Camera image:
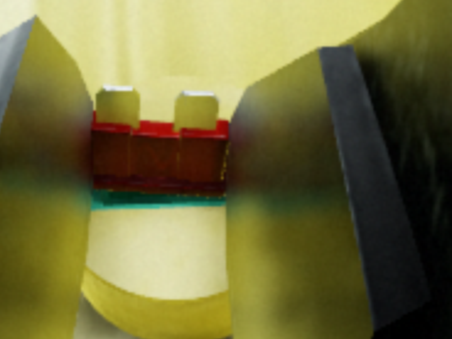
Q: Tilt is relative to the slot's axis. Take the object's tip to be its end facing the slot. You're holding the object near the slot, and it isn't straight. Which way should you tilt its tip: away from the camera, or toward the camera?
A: away
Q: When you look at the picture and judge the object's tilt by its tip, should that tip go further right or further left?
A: The tip should go further right.
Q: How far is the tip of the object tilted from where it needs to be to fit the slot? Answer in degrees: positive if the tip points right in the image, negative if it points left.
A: -6°
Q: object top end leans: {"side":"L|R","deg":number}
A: {"side":"R","deg":6}
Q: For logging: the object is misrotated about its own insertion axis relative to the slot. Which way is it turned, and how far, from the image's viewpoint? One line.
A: clockwise 4 degrees
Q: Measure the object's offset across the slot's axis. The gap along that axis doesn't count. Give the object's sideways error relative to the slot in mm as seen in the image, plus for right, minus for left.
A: -3.2 mm
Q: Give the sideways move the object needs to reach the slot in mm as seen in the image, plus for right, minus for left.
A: +3.2 mm
